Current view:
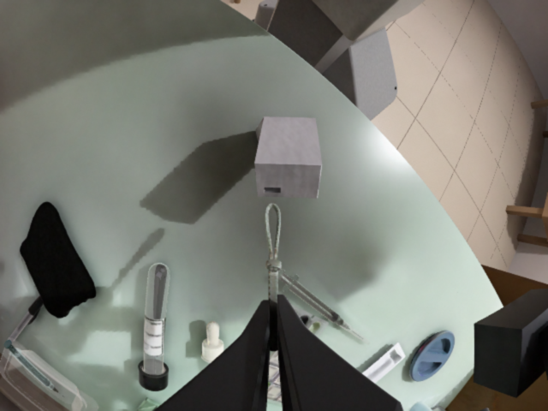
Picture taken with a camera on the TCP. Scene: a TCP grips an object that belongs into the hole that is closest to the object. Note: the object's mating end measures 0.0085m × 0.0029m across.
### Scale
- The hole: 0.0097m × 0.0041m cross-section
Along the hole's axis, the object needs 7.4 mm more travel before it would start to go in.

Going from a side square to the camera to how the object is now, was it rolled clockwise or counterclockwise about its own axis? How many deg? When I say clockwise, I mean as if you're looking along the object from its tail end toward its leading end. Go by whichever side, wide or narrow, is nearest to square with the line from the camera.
11° clockwise

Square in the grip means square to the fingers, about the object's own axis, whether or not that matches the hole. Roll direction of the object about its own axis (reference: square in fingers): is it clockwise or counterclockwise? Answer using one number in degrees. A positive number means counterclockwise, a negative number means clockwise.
-11

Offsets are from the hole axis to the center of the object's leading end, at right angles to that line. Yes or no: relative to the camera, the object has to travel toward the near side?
Yes

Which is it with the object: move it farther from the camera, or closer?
Move it closer to the camera, 5.1 mm.

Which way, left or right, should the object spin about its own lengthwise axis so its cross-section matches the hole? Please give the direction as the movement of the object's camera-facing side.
Left

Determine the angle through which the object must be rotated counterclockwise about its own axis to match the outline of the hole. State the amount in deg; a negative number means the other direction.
12

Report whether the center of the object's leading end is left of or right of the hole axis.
Right

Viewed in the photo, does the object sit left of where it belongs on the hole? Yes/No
No

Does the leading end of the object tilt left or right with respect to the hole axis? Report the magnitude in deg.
4° left

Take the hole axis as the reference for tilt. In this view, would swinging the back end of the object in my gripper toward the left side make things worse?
No

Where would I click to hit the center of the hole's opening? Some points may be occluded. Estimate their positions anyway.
(272, 190)

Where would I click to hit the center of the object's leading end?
(272, 205)

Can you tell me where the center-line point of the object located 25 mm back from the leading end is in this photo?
(272, 239)

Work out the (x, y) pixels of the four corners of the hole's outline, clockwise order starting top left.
(264, 187), (280, 187), (280, 192), (264, 192)

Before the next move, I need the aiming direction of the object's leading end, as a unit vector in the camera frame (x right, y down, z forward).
[-0.01, -0.72, 0.69]

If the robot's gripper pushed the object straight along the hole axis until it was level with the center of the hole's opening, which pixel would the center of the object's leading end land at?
(273, 196)

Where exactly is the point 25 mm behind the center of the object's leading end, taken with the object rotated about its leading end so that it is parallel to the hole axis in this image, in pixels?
(269, 239)
